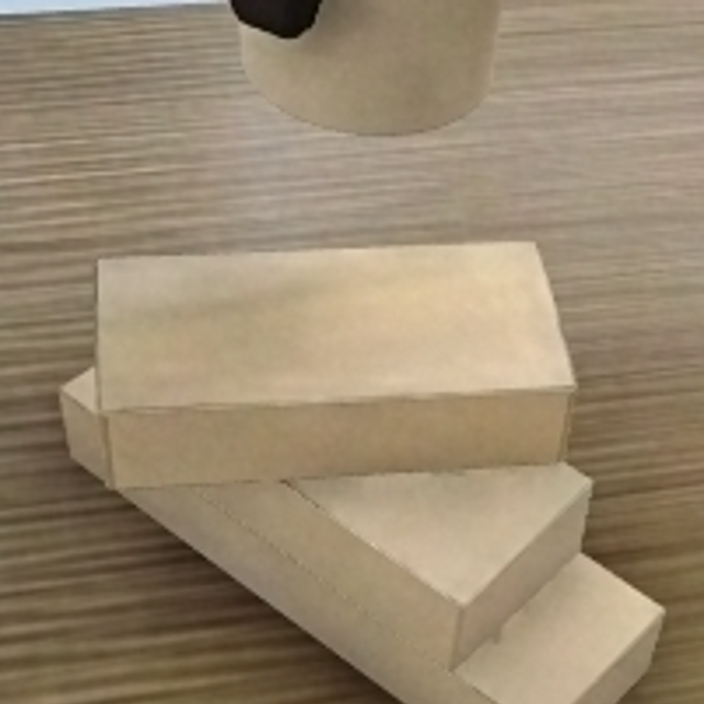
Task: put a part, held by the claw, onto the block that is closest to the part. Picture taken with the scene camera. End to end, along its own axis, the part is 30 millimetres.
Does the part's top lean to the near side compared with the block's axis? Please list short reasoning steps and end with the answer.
If it were straight, the part would be seen about 57° from end-on
It's seen about 59° from end-on
Its top leans 59 - 57 = 2° to the far side, so its lower end points to the near side
Answer: no
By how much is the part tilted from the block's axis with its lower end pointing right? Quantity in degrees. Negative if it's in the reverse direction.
0
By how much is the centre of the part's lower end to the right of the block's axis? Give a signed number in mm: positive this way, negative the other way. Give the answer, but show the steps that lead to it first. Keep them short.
Lower end at (368, 64), block at (333, 320)
Gap along the axis ≈ 35.5 mm
Pushed straight on, it lands at (357, 300)
Its miss has a component of 23.2 px right
Scale that way ≈ 7.64 px/mm
Offset = 23.2 / 7.64 = 3.0 mm
Answer: 3.0
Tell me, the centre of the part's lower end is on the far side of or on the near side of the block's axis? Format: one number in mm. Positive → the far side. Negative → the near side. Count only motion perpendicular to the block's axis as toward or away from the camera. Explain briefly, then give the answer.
Lower end at (368, 64), block at (333, 320)
Gap along the axis ≈ 35.5 mm
Pushed straight on, it lands at (357, 300)
Its miss has a component of 20.9 px to the far side
Scale that way ≈ 5.14 px/mm
Offset = 20.9 / 5.14 = 4.1 mm
Answer: 4.1
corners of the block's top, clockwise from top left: (92, 251), (540, 240), (581, 390), (96, 411)
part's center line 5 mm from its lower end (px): (369, 24)
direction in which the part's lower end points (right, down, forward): [-0.10, 0.63, 0.77]
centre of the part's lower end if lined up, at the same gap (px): (340, 83)
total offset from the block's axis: 5.1 mm
